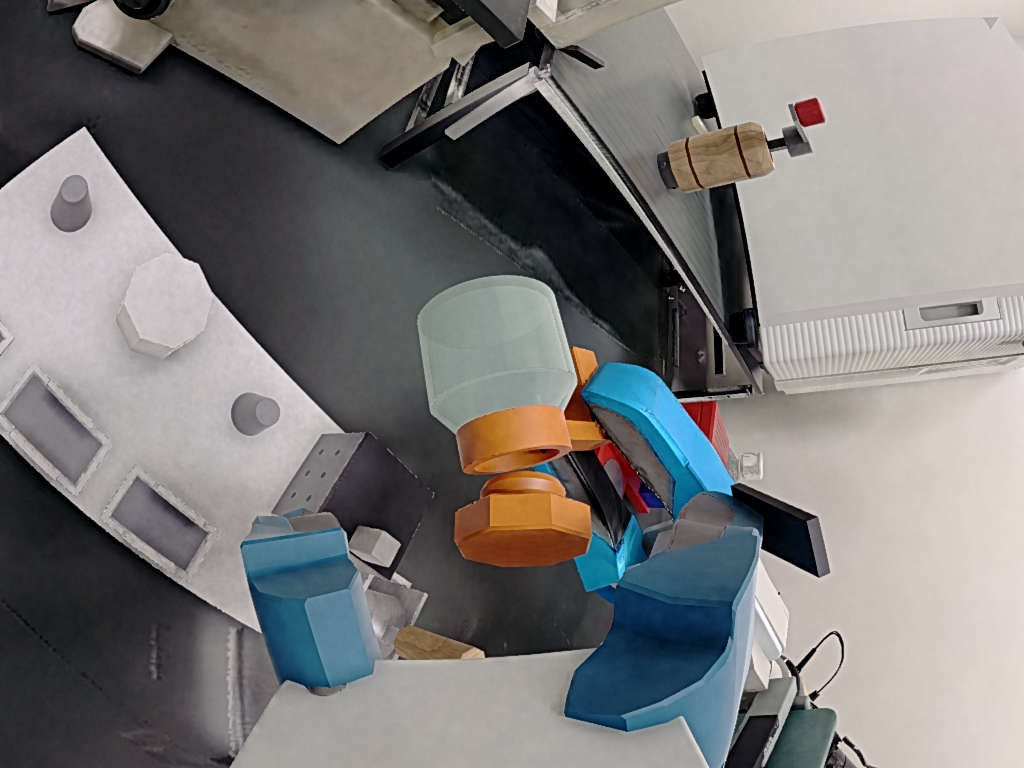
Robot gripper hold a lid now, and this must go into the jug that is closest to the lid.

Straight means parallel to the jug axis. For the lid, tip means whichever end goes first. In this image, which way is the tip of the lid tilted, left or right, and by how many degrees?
Right, 9 degrees

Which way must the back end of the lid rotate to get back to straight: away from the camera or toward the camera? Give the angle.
Away from the camera, 18°

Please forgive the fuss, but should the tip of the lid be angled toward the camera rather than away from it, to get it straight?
Yes
